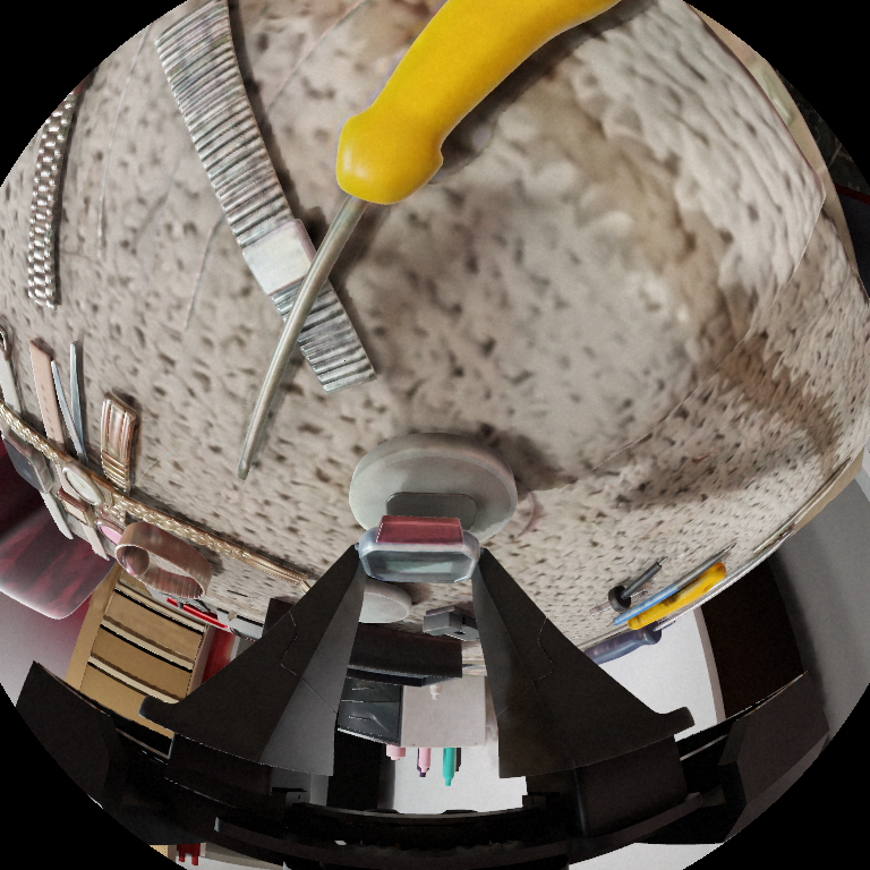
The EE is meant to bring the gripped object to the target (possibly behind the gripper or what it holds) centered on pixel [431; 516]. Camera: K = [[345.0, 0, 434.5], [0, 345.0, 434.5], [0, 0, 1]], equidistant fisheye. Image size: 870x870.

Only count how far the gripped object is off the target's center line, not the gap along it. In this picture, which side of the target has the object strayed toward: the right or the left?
It has strayed toward the left.
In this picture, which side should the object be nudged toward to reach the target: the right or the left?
It should be nudged toward the right.
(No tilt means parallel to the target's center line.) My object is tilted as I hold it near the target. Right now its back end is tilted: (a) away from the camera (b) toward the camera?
a
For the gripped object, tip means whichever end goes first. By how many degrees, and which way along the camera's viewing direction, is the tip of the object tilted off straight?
5° toward the camera
